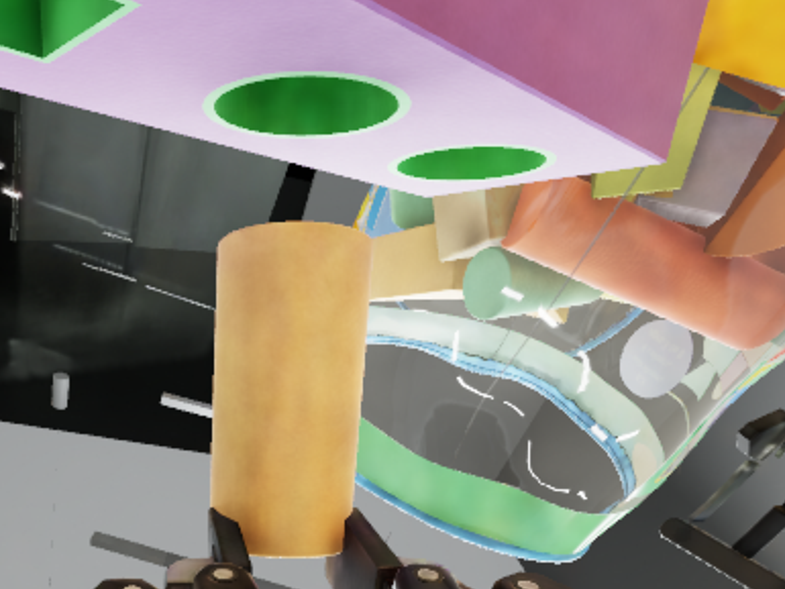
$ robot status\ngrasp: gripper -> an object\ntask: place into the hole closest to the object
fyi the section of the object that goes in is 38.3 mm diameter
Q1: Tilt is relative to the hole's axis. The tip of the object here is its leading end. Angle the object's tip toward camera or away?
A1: toward
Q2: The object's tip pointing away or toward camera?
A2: away
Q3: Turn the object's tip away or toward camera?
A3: toward
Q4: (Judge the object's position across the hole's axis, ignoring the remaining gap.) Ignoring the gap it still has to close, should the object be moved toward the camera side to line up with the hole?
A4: Yes
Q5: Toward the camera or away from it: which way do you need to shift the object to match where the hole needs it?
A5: Toward
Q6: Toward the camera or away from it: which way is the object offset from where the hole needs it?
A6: Away
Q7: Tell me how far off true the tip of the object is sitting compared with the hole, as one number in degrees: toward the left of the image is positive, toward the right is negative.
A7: 2°
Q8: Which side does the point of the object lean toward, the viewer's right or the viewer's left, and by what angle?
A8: The viewer's left, 2°
